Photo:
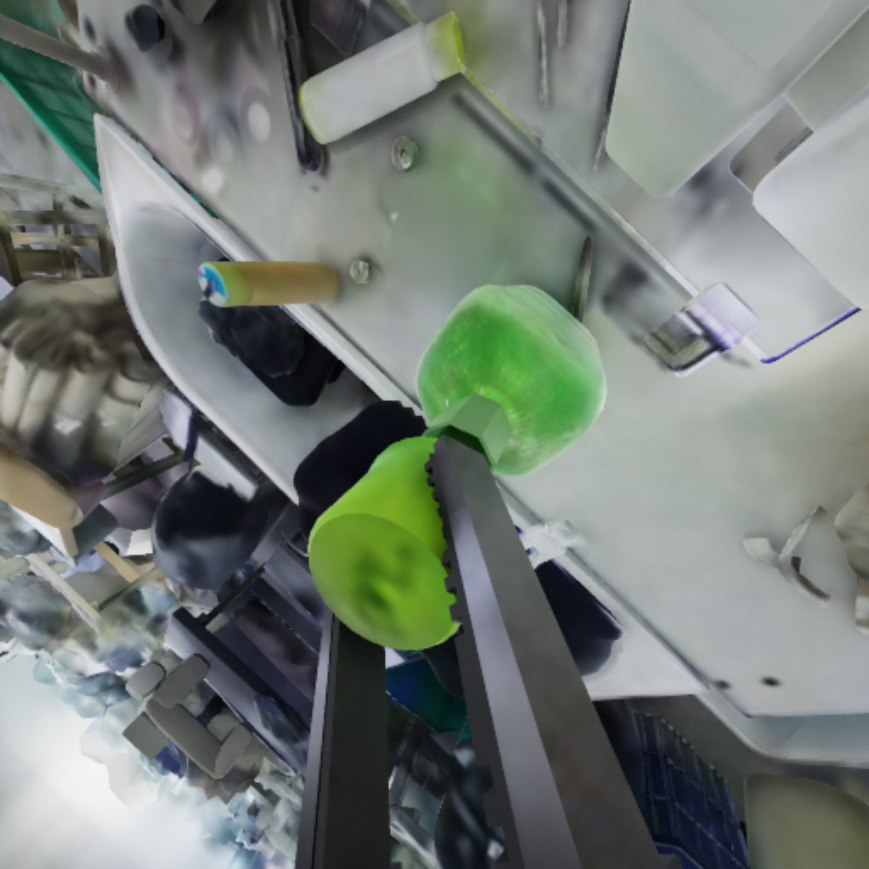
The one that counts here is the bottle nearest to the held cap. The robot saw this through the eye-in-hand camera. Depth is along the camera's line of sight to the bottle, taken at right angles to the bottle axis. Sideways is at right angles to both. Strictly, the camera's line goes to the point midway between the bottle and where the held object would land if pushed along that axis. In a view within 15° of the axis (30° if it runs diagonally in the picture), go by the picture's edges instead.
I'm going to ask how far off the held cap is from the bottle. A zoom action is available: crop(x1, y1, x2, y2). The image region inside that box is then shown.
crop(270, 330, 610, 670)
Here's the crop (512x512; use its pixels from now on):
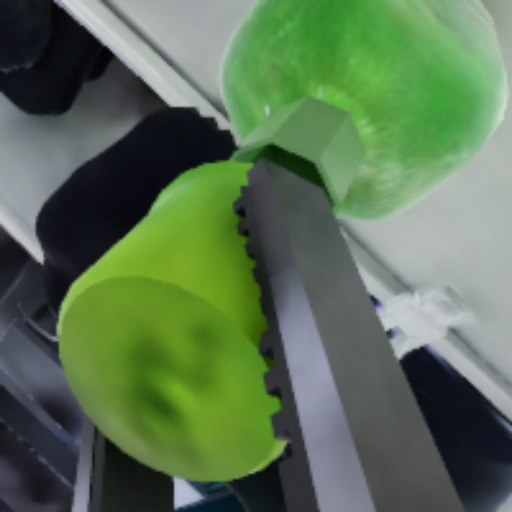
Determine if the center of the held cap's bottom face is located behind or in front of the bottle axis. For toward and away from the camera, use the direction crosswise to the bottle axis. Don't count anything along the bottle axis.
In front
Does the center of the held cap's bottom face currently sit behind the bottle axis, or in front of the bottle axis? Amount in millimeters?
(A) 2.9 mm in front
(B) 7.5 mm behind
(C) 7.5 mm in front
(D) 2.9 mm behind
A
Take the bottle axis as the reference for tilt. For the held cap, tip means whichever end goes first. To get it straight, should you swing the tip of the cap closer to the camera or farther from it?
closer
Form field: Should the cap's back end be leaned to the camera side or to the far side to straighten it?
The back end should be leaned 9° to the far side.
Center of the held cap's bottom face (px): [238, 252]
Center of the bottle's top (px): [276, 196]
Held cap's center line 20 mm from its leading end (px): [190, 316]
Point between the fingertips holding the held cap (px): [198, 267]
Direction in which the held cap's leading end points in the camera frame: [0.34, -0.29, 0.89]
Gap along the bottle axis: 25.1 mm
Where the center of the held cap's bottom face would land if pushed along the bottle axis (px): [282, 189]
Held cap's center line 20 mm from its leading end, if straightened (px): [184, 329]
